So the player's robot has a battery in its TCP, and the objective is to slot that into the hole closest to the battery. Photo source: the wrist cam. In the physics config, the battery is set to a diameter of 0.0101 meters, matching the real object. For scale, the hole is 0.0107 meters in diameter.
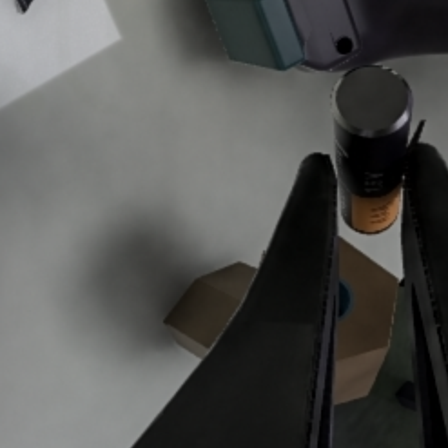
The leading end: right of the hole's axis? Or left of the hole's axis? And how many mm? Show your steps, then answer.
Leading end at (369, 210), hole at (323, 298)
Gap along the axis ≈ 31.0 mm
Pushed straight in, it lands at (347, 290)
Its miss has a component of 21.7 px right
Scale that way ≈ 4.88 px/mm
Offset = 21.7 / 4.88 = 4.4 mm
So: right, 4.4 mm

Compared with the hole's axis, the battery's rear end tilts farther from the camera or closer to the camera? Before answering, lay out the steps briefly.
Leading end at (369, 210)
30 mm back along its center line: (370, 144)
If it were straight, that would be at (398, 96)
The difference has a component of 46.1 px closer to the camera
At about 5.1 px/mm, that's 46.1 / 5.1 = 9.0 mm
Its rear end leans asin(9.0 / 30) = 17° that way, so its leading end points farther from the camera
So: closer

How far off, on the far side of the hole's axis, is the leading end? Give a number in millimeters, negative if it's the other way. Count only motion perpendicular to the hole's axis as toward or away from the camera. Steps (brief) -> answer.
Leading end at (369, 210), hole at (323, 298)
Gap along the axis ≈ 31.0 mm
Pushed straight in, it lands at (347, 290)
Its miss has a component of 12.5 px farther from the camera
Scale that way ≈ 4.08 px/mm
Offset = 12.5 / 4.08 = 3.1 mm
So: 3.1

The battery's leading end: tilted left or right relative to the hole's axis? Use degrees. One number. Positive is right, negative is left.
5
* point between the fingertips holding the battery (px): (369, 173)
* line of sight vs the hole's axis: 28 deg
